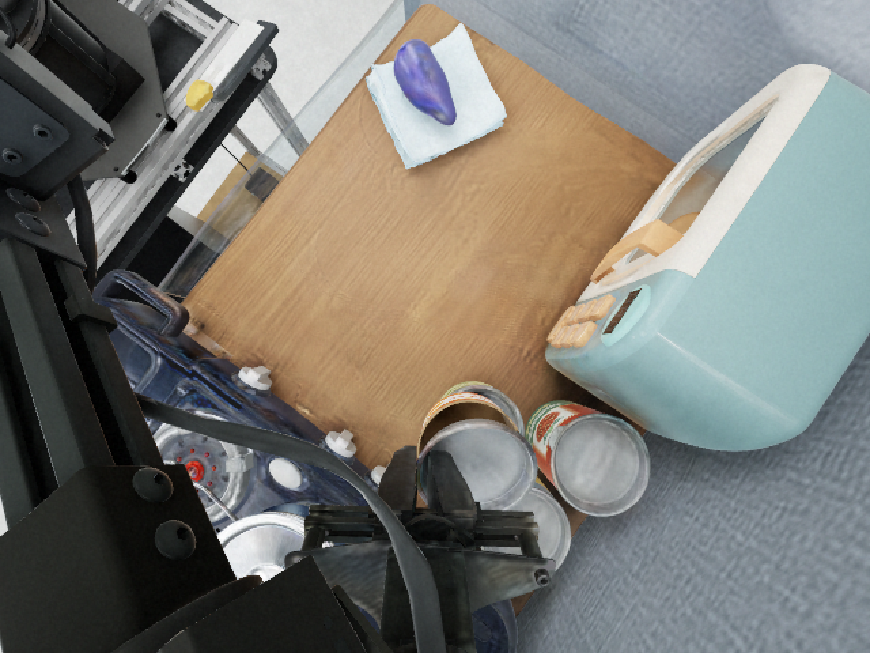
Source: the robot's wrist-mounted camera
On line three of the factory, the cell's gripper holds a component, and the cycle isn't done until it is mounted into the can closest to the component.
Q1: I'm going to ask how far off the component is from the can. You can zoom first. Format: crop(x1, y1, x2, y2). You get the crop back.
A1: crop(380, 370, 560, 550)
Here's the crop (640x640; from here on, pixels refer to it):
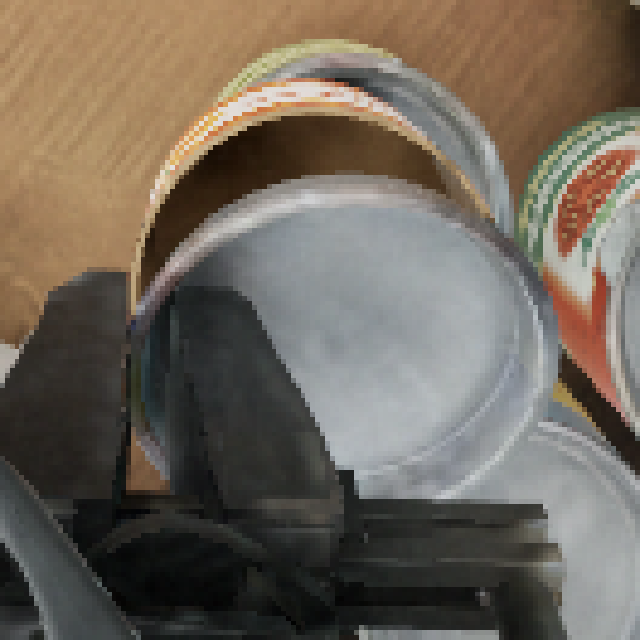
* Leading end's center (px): (333, 331)
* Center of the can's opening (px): (320, 299)
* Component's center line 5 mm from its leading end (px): (338, 354)
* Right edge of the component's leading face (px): (522, 321)
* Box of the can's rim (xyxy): [136, 113, 505, 489]
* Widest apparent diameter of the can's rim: 381 px
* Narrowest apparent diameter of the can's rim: 364 px
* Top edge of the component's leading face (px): (347, 170)
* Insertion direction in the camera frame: [0.02, 0.08, 1.00]
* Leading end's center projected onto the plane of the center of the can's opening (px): (324, 301)

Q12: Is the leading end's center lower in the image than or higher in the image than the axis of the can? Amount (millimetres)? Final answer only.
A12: Lower, 0.5 mm

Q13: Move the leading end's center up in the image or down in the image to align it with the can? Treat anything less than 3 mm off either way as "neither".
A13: neither

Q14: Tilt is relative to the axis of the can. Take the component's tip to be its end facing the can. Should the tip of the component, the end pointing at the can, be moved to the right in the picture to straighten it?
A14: Yes

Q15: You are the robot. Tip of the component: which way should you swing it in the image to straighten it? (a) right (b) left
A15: a

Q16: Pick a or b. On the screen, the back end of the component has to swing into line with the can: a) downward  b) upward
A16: b
